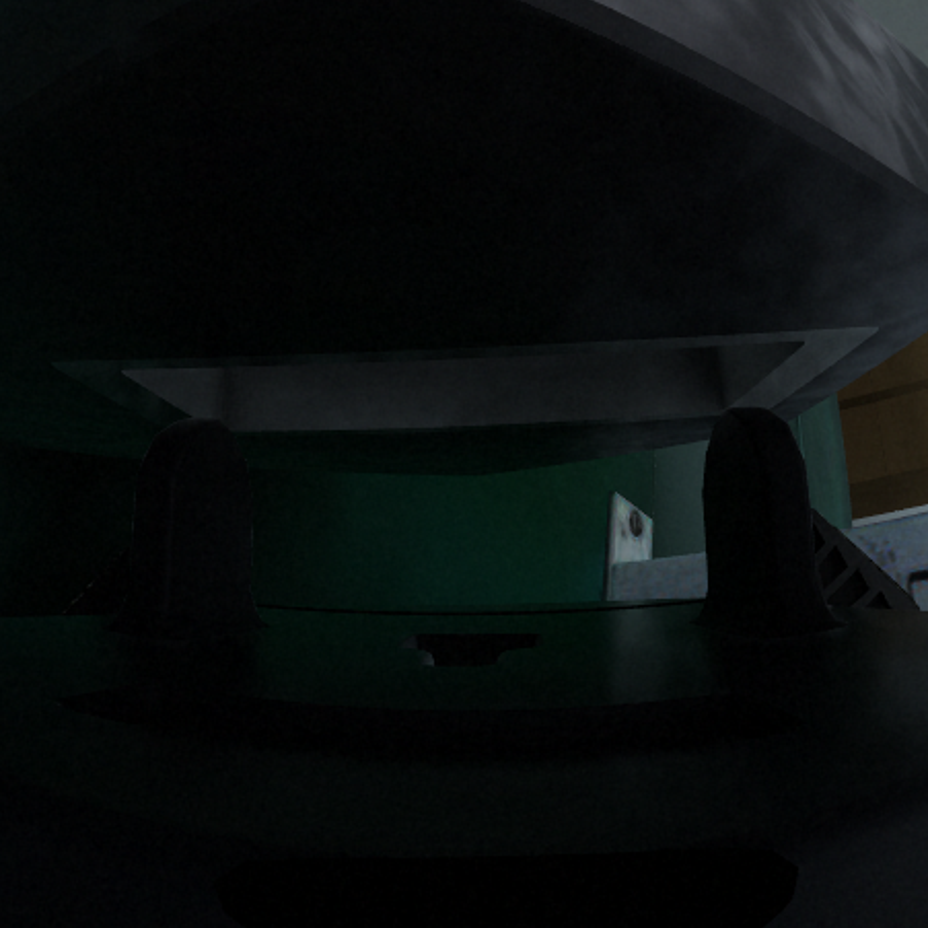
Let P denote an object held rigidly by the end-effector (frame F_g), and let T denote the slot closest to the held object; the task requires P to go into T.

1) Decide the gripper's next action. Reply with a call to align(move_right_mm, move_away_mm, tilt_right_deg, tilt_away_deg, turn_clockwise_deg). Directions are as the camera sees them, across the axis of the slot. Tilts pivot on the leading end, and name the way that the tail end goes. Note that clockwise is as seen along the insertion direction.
align(-0.3, 3.4, 2, 0, 1)
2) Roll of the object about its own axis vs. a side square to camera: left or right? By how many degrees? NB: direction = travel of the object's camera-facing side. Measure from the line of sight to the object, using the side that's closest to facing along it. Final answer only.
4° left
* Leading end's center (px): (466, 421)
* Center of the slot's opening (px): (462, 398)
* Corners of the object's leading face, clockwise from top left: (169, 409), (775, 397), (745, 418), (206, 429)
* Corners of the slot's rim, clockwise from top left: (117, 369), (809, 340), (725, 409), (216, 431)
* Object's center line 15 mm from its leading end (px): (468, 566)
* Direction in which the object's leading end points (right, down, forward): [-0.02, -0.93, 0.37]
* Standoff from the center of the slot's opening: 3 mm
